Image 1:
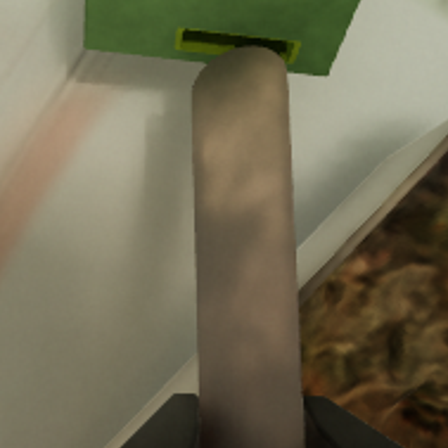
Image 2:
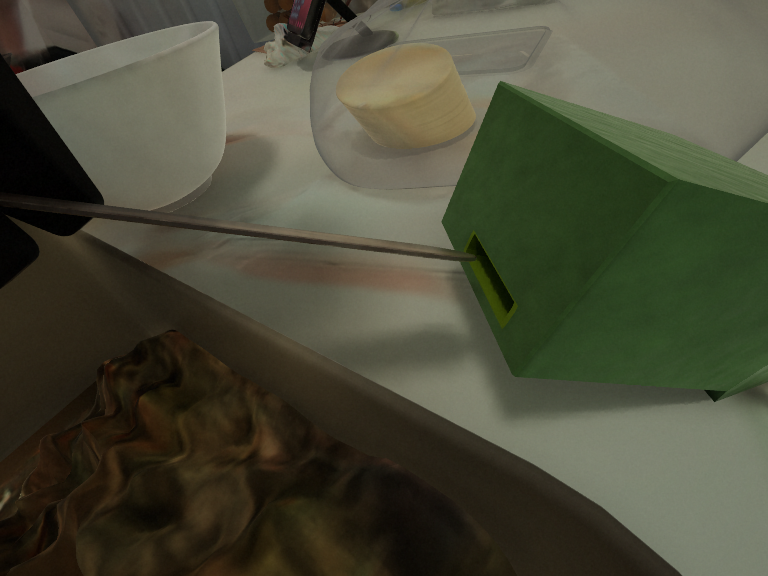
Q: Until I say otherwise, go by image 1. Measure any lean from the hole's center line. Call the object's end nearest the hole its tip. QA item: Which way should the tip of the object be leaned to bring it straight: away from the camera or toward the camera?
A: The tip should be leaned 2° away from the camera.

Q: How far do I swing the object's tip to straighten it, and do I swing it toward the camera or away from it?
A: 2°, away from the camera

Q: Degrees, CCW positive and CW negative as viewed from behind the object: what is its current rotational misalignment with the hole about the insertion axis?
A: 28°

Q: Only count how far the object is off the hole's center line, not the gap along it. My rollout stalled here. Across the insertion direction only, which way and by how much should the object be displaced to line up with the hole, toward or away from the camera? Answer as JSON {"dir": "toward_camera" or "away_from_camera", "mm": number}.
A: {"dir": "away_from_camera", "mm": 3.7}

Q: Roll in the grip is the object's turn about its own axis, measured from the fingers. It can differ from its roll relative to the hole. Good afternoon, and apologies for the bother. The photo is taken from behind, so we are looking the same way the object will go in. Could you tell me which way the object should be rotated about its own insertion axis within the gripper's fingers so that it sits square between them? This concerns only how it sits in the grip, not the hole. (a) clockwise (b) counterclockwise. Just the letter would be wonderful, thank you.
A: a

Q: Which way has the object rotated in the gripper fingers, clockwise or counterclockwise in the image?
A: Counterclockwise

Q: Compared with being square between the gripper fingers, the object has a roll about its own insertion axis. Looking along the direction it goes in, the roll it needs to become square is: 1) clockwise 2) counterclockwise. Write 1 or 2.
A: 1
